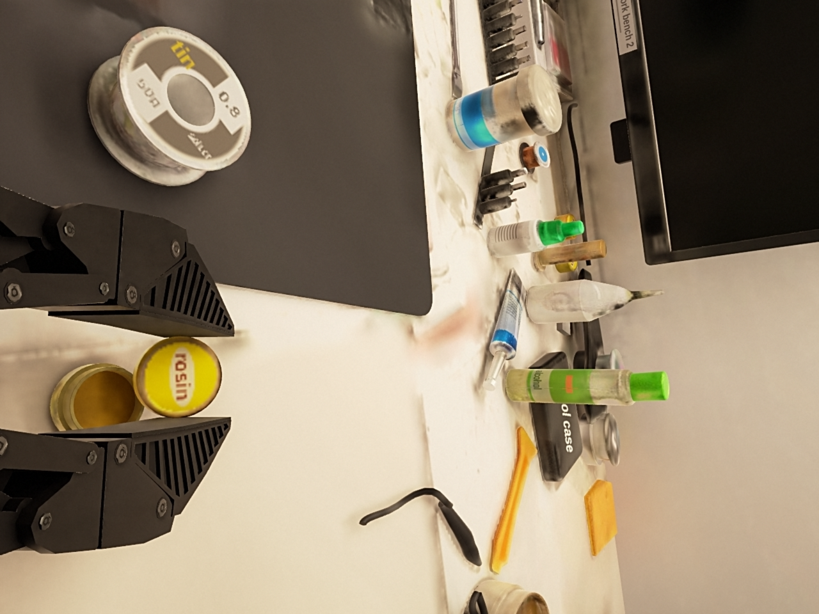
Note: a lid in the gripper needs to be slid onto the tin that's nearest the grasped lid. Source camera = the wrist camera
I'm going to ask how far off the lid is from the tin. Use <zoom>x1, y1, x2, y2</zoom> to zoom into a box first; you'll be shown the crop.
<zoom>70, 270, 300, 500</zoom>
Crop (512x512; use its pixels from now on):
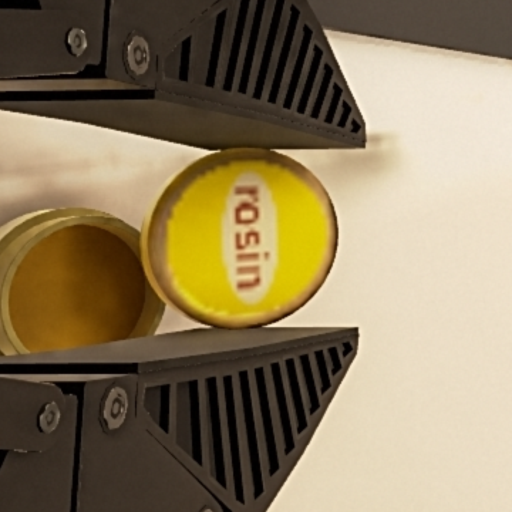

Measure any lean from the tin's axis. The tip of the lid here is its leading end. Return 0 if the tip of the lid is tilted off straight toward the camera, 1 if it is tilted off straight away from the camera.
1

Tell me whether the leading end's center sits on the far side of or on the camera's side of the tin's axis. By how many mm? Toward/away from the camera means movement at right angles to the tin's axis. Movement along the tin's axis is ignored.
16.0 mm to the far side
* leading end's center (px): [237, 238]
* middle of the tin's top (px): [88, 295]
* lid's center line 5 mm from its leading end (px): [244, 237]
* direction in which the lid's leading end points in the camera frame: [-0.58, 0.12, 0.81]
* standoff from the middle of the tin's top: 17.8 mm
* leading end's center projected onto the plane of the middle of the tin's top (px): [185, 240]
